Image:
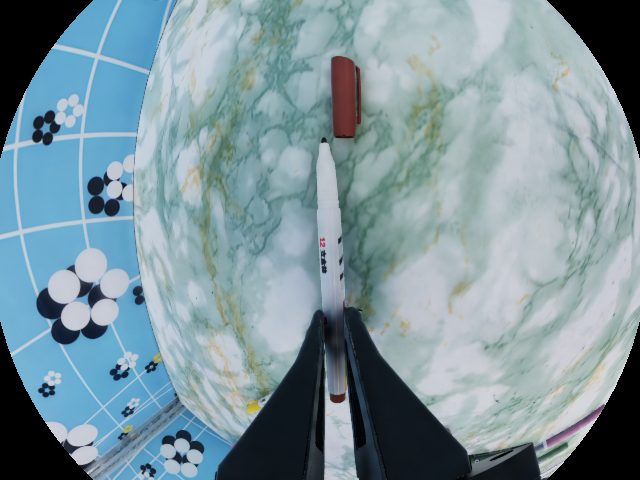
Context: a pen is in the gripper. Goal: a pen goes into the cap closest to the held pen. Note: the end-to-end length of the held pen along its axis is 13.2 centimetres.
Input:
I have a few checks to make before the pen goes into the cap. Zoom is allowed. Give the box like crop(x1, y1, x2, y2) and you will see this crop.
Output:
crop(260, 100, 360, 200)
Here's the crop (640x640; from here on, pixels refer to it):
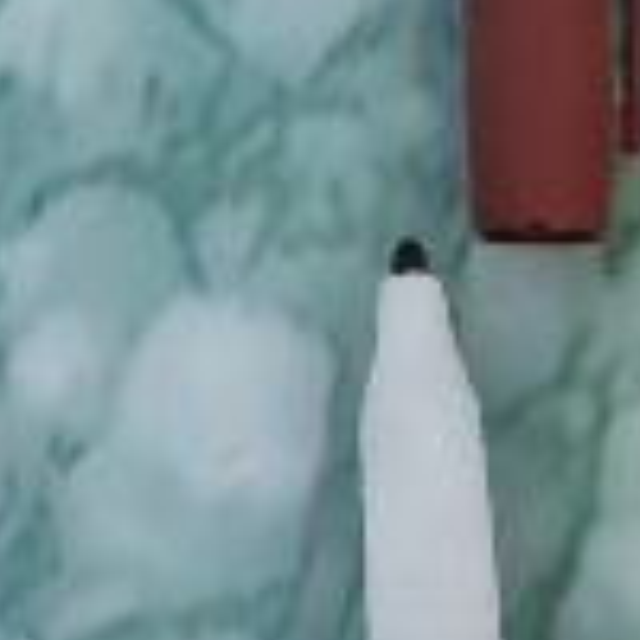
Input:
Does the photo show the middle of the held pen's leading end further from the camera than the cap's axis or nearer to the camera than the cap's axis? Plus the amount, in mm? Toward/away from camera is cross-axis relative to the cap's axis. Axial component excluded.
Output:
Hard to tell from this view: probably between 15.0 mm nearer and 2.0 mm nearer. A closer look or another angle would help.
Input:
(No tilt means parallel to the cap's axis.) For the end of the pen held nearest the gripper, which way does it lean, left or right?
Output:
right
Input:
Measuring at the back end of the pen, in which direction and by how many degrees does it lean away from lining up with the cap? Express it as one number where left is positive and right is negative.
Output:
-4°
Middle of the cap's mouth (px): (540, 236)
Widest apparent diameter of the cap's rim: 126 px
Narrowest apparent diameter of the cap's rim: 19 px
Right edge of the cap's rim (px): (603, 238)
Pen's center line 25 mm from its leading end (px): (431, 583)
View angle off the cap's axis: 81°
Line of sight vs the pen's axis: 68°
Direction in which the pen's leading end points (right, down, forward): [-0.06, -1.00, -0.06]
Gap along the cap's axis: 1.1 mm
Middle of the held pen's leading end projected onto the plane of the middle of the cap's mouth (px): (407, 223)
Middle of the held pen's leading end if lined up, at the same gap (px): (540, 251)
